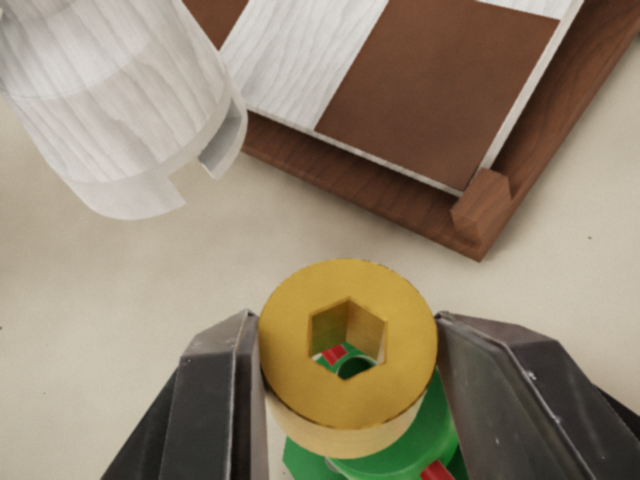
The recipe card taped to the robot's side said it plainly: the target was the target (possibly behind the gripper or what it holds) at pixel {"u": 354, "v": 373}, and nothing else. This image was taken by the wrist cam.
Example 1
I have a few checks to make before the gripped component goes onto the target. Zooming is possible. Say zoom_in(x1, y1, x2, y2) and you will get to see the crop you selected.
zoom_in(190, 210, 460, 480)
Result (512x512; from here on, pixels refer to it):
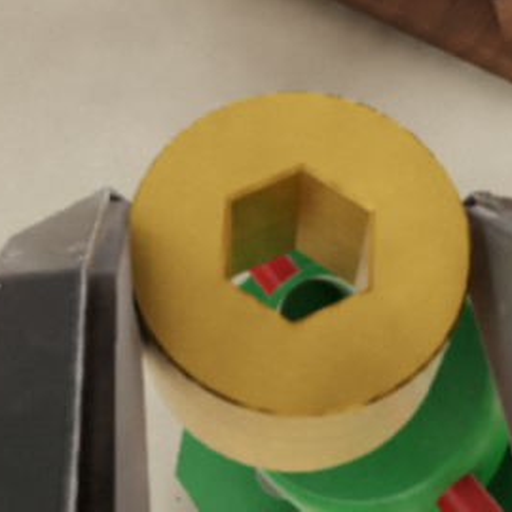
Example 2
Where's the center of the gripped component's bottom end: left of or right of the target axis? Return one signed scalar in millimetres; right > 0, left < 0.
-0.4
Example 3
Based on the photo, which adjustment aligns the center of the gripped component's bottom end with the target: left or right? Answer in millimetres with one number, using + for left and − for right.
-0.4
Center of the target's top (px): (311, 309)
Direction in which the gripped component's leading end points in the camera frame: [0.00, 0.51, 0.86]
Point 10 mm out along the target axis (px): (279, 266)
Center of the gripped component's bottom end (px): (290, 317)
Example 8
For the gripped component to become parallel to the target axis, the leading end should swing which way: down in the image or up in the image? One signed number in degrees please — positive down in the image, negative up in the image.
3
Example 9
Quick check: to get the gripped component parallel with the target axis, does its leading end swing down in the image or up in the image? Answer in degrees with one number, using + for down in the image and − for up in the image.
3
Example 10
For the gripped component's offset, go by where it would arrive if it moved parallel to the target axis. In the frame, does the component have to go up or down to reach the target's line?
It has to go up in the frame.
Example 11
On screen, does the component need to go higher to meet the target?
Yes
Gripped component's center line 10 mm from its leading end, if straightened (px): (255, 273)
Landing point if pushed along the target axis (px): (308, 339)
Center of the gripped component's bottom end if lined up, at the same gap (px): (294, 287)
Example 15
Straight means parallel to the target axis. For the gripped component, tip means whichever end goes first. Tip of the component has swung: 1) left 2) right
1
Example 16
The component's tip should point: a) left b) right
b
